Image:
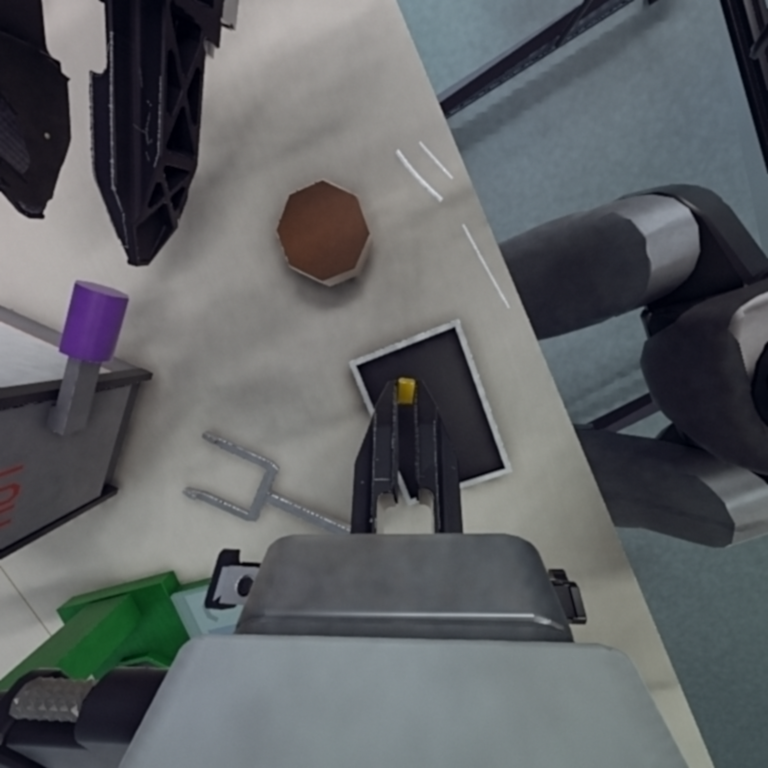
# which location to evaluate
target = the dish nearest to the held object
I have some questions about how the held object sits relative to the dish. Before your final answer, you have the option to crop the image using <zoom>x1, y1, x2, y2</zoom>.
<zoom>250, 180, 650, 580</zoom>
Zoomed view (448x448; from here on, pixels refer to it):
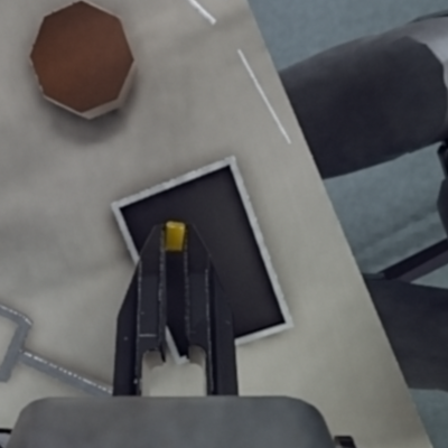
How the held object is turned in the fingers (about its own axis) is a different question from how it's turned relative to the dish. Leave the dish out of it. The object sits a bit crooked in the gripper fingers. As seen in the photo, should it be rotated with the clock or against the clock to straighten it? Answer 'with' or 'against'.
against
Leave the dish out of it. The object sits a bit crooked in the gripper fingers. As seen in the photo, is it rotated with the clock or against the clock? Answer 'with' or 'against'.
with
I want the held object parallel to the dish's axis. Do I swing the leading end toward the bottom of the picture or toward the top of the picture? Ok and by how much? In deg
1° down
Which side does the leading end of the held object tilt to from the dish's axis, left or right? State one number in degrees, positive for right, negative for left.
1
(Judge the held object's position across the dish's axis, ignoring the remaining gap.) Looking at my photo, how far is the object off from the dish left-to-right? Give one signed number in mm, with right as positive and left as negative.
-14.7 mm
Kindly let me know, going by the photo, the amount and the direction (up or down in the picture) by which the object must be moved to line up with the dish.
Down, 20.0 mm
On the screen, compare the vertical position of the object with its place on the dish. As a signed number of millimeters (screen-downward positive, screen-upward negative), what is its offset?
-20.0 mm
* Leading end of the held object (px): [174, 234]
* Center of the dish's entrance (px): [203, 266]
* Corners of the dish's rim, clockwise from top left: [117, 207], [230, 163], [287, 323], [179, 358]
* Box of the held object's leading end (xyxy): [164, 221, 185, 247]
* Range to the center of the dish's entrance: 17.6 cm
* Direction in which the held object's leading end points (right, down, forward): [0.08, -0.19, 0.98]
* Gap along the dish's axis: 20.6 mm
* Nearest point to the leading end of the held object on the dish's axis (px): [207, 279]
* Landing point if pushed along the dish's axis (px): [174, 226]
